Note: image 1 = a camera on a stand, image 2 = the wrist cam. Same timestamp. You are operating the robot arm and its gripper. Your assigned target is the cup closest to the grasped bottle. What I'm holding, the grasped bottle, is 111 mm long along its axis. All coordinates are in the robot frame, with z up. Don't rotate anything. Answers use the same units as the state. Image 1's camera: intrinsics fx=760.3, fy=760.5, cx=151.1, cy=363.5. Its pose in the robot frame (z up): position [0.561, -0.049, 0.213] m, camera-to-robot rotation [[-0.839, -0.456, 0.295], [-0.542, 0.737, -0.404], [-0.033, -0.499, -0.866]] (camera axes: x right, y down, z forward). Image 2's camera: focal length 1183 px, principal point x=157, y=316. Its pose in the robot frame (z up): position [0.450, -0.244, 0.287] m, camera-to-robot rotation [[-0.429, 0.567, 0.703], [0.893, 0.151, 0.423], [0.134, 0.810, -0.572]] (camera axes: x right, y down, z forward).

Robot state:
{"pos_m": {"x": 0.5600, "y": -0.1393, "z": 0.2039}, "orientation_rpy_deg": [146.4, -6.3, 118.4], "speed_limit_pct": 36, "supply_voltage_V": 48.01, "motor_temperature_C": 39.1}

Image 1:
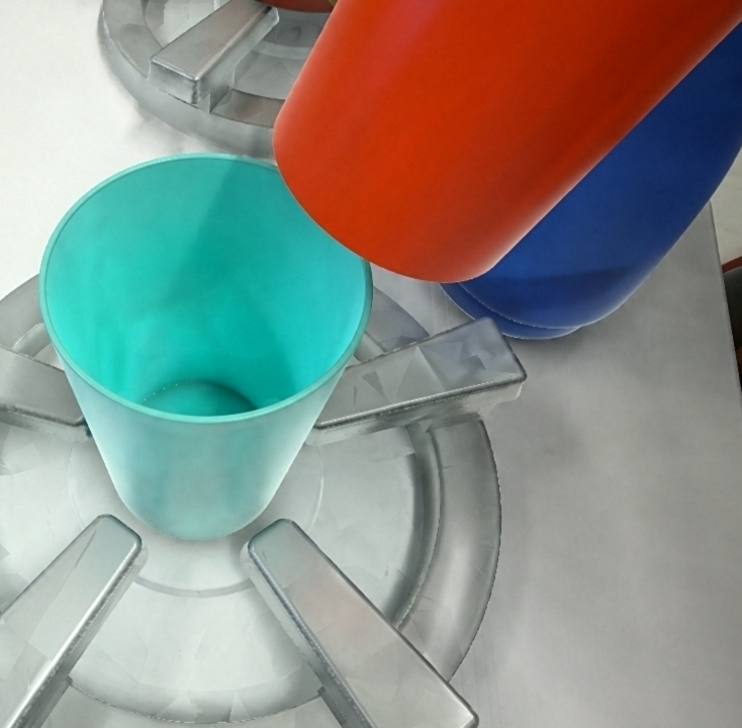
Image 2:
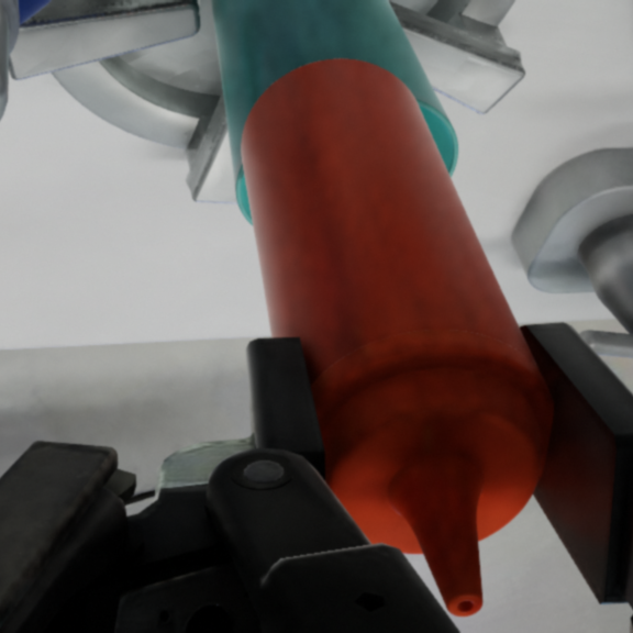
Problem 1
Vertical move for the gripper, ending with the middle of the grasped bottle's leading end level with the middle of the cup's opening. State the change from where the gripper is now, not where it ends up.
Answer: {"x": 0.0000, "y": 0.0000, "z": -0.0118}
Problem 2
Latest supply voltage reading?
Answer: 48.01 V
